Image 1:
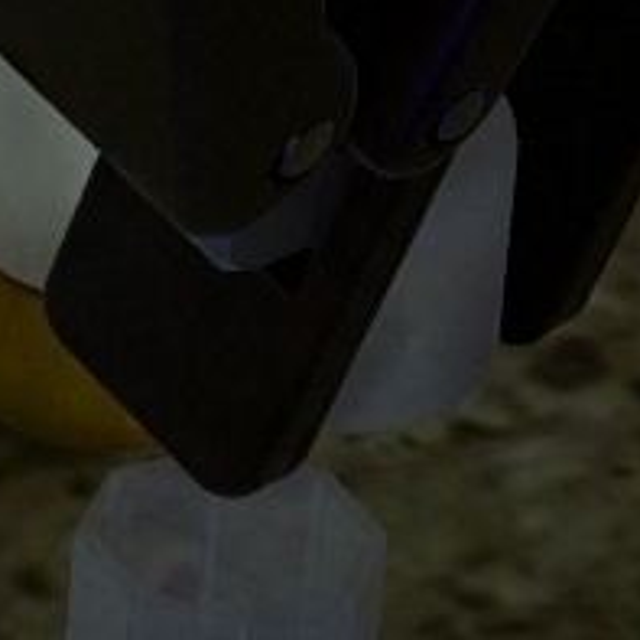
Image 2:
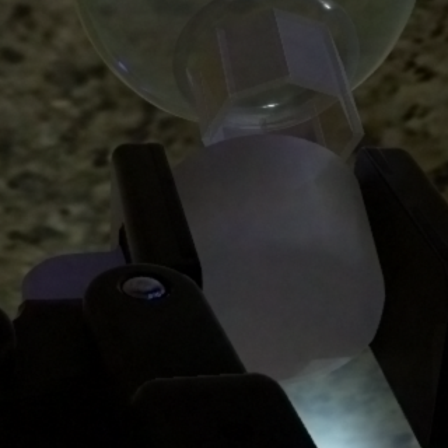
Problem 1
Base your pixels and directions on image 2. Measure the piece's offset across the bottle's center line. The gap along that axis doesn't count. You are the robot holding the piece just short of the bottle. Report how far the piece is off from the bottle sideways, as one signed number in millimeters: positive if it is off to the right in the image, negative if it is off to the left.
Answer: -5.9 mm

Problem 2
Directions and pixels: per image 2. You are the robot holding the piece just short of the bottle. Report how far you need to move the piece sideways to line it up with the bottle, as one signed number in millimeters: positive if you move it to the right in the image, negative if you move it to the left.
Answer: +5.9 mm
